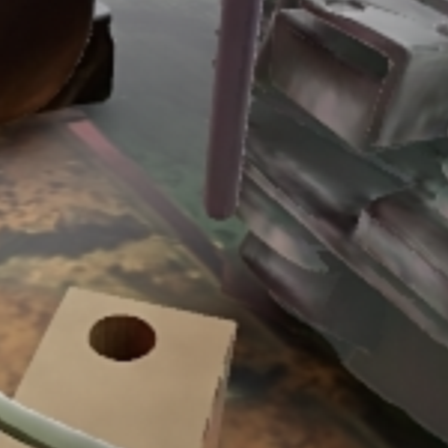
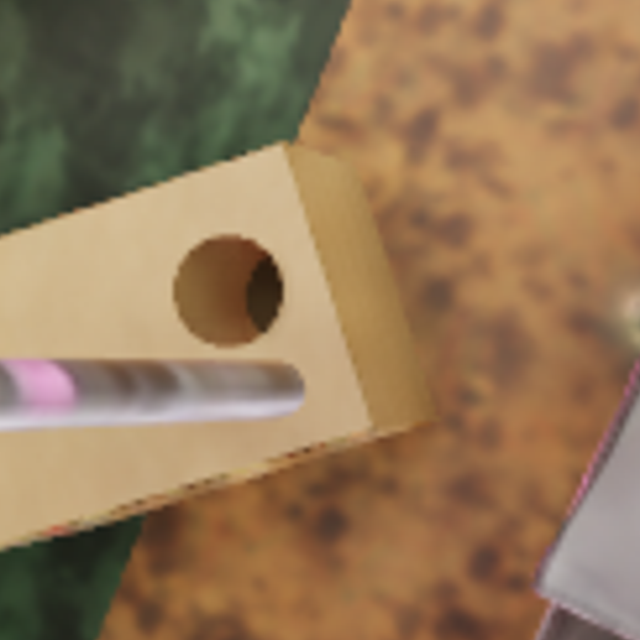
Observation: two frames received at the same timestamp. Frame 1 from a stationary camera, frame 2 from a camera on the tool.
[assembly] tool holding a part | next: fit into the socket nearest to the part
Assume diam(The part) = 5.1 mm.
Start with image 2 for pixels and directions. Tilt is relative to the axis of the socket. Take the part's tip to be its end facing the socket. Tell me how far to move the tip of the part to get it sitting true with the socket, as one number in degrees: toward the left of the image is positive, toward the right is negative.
6°
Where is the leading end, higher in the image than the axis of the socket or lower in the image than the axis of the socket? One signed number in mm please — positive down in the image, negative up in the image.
9.2
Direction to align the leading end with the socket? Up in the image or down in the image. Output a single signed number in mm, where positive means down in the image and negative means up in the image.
-9.2
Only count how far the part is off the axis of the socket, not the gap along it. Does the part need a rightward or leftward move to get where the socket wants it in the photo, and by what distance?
Leftward, 10.0 mm
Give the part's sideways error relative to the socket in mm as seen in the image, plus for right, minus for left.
+10.0 mm
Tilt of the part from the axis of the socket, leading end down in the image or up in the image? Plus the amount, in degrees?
down, 1 degree
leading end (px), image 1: (219, 210)
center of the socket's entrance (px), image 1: (122, 337)
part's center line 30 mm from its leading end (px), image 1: (238, 31)
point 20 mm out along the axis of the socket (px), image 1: (129, 234)
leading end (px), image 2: (282, 389)
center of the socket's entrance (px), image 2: (228, 291)
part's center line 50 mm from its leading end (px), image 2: (76, 392)
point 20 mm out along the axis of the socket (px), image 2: (179, 286)
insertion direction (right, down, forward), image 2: [0.25, 0.06, 0.97]
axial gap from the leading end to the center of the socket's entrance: 22.7 mm
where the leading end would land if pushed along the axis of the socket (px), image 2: (330, 385)
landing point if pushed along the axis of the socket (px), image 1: (202, 325)
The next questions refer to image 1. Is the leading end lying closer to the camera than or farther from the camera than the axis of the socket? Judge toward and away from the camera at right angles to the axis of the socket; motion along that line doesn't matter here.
farther
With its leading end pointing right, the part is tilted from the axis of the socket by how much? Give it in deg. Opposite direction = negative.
3
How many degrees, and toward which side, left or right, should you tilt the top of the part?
3 degrees, right
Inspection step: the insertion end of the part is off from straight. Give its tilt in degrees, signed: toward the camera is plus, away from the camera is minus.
-5°
